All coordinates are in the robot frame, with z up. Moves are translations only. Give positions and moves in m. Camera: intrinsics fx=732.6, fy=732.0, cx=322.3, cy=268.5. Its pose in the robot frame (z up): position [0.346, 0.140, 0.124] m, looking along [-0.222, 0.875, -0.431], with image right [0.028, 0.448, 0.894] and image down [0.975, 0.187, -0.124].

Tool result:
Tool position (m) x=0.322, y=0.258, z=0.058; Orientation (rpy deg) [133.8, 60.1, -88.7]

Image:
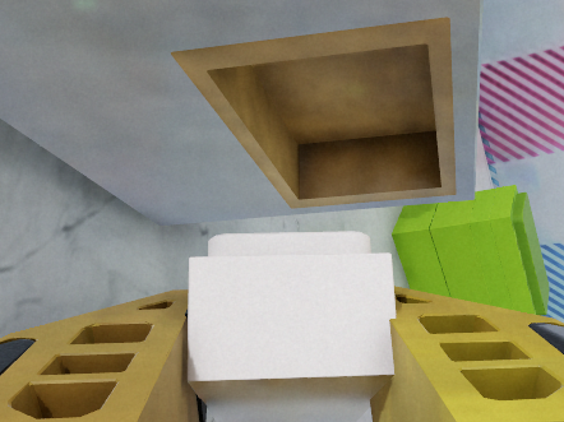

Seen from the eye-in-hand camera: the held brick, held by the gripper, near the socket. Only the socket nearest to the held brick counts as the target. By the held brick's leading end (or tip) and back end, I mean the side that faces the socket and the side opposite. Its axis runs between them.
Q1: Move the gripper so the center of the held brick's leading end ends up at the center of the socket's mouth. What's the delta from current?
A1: x=-0.027, y=-0.002, z=0.015

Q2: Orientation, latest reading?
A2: [133.8, 60.1, -88.7]
